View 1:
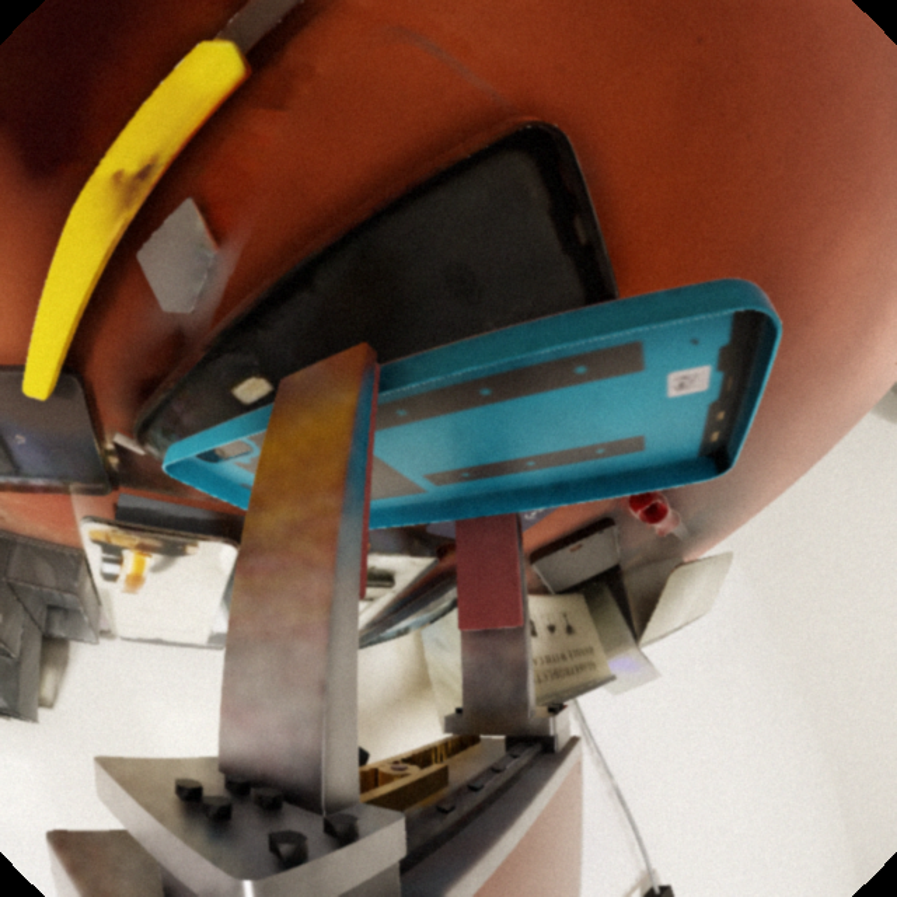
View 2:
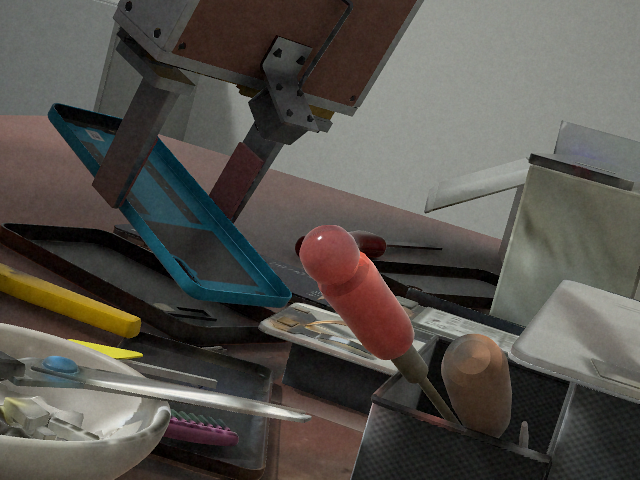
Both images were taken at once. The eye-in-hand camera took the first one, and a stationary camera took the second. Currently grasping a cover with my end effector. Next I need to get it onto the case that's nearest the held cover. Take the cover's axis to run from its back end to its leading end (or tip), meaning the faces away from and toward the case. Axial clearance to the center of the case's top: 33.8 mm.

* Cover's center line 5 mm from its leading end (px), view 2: (166, 202)
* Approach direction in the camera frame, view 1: [-0.27, -0.75, 0.61]
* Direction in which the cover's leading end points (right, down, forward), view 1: [0.02, -0.90, 0.45]
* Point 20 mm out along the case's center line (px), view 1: (377, 409)
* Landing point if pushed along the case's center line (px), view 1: (406, 370)
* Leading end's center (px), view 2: (162, 209)
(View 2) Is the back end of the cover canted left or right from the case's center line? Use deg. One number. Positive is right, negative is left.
16.4
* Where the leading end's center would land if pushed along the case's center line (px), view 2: (147, 268)
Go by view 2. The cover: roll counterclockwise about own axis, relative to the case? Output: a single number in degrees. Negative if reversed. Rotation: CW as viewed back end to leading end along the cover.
-1.5
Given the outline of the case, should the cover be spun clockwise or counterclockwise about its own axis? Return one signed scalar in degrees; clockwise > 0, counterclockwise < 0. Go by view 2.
-1.5
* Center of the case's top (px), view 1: (368, 366)
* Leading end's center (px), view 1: (430, 448)
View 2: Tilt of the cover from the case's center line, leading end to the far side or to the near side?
Far side
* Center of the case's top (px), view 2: (143, 272)
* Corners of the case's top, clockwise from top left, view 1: (120, 440), (557, 104), (626, 316), (279, 522)
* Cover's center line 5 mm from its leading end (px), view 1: (430, 465)
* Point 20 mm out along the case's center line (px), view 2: (152, 237)
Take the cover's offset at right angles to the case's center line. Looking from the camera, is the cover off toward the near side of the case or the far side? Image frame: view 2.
Far side
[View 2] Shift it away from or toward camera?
Toward
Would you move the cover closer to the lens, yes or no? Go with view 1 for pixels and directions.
Yes
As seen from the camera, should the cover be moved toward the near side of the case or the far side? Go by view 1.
near
